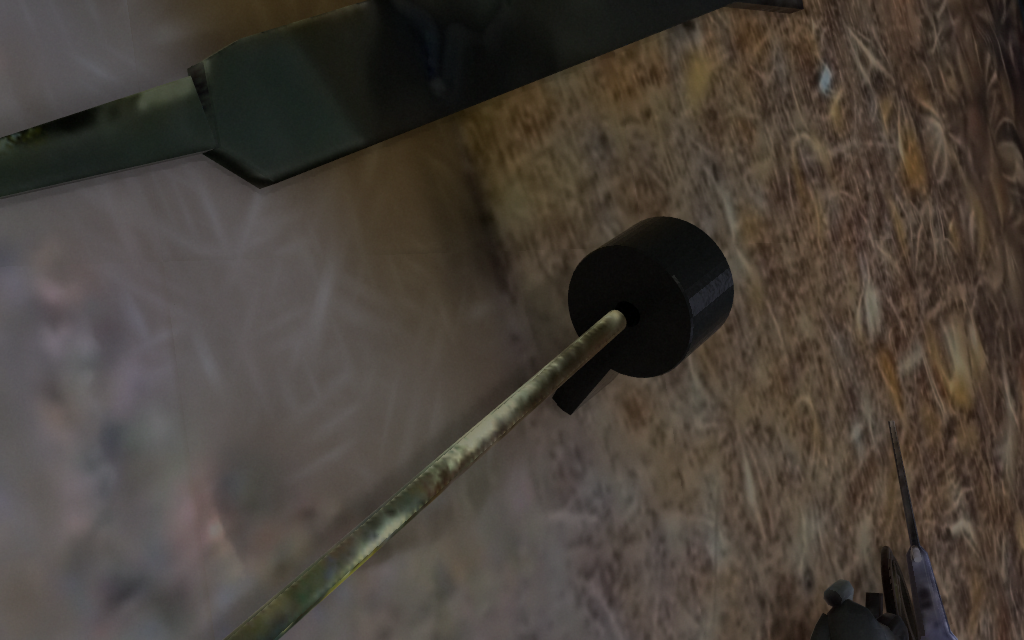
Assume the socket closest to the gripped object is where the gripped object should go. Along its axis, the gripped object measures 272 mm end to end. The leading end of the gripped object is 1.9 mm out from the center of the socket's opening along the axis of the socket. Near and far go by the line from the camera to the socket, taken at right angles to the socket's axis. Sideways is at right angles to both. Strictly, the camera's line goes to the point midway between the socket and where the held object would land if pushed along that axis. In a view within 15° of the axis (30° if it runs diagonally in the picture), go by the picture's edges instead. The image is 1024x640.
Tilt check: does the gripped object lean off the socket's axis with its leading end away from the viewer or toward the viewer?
toward
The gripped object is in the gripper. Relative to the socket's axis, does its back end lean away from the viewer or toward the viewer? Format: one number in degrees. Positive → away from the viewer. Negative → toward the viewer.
4
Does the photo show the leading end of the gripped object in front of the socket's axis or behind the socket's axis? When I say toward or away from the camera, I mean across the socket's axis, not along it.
behind
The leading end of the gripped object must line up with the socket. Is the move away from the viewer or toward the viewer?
toward
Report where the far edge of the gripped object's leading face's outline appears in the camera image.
(610, 325)
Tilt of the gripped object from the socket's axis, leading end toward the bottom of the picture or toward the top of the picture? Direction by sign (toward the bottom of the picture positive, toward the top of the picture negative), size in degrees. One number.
0
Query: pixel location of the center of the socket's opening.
(627, 313)
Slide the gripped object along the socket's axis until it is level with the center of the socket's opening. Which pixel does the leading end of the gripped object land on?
(621, 316)
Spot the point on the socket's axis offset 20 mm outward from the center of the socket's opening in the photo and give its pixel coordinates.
(576, 352)
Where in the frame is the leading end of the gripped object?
(617, 320)
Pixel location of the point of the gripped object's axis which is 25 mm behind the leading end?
(546, 373)
